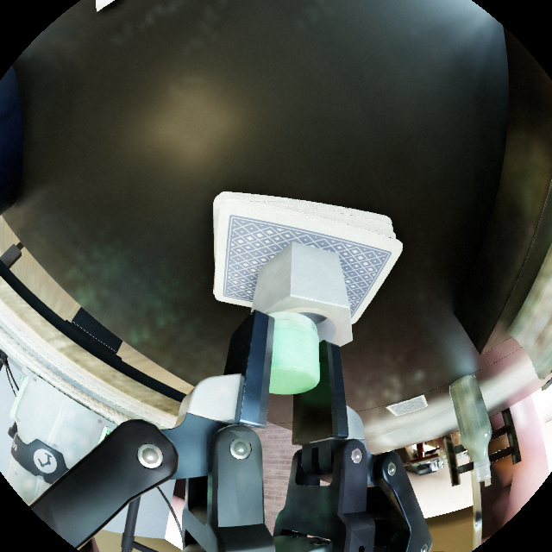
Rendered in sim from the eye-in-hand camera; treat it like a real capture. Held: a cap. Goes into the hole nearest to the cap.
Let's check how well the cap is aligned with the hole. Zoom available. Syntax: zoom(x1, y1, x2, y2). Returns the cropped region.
zoom(190, 240, 380, 430)
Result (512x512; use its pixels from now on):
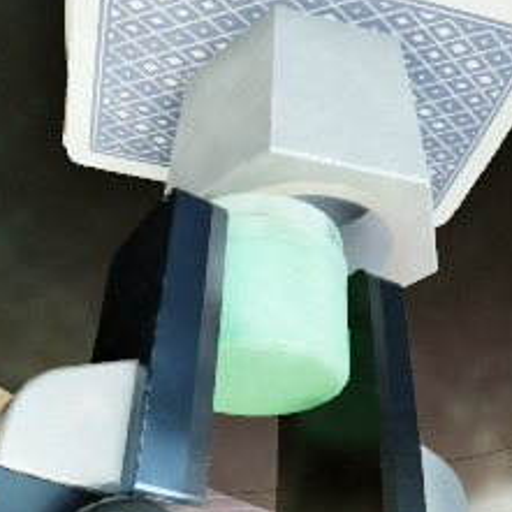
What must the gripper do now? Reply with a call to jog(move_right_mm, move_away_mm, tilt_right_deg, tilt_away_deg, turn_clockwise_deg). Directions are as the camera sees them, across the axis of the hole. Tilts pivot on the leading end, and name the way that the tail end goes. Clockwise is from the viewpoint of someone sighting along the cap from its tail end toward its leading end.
jog(7.4, 2.9, -1, 0, 0)
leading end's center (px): (257, 246)
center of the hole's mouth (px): (306, 250)
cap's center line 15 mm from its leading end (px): (253, 335)
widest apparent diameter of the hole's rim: 174 px
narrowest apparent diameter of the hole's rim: 101 px
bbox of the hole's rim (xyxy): [219, 194, 393, 295]
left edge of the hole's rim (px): (219, 248)
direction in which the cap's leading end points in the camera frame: [0.06, -0.65, 0.76]
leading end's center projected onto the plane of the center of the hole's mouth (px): (257, 238)
